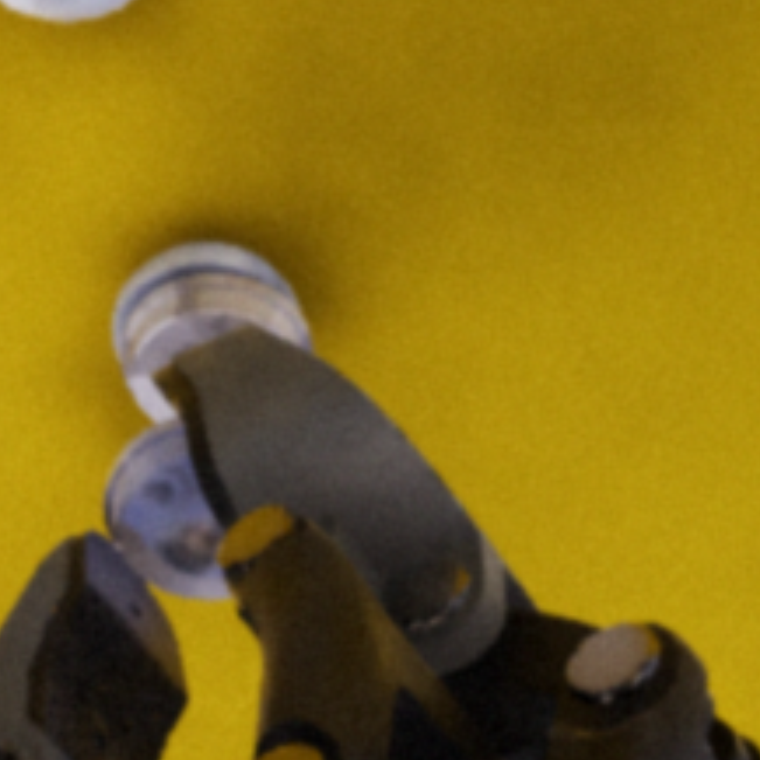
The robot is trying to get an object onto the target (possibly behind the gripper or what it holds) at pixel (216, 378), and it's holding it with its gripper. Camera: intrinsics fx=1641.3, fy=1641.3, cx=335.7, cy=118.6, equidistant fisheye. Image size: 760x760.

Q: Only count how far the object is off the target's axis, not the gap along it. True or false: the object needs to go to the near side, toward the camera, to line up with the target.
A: True
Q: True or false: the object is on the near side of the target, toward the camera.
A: False
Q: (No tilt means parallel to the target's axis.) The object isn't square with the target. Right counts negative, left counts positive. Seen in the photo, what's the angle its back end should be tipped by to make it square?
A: 3°
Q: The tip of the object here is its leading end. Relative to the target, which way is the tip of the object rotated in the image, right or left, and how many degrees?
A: Left, 3 degrees
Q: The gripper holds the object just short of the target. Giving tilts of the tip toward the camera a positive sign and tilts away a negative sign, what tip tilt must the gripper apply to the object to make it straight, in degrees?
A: +5°
